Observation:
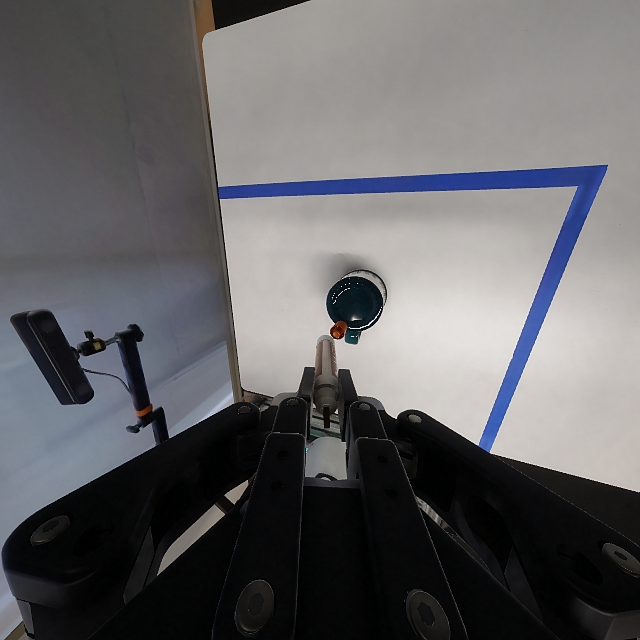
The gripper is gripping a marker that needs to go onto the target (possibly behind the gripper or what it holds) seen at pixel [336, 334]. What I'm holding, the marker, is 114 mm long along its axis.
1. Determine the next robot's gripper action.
Tilt the marker's tail end 17° left and 6° down in the image, pivoting on its leading end. Move the marker 1.5 mm right and 5.0 mm down in the image. Then push it straight on.
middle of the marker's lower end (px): [325, 343]
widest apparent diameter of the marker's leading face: 18 px
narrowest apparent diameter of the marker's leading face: 17 px
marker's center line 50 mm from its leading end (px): [325, 364]
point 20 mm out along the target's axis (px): [331, 341]
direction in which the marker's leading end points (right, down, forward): [0.02, -0.22, 0.97]
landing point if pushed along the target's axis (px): [334, 330]
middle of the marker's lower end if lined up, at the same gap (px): [327, 348]
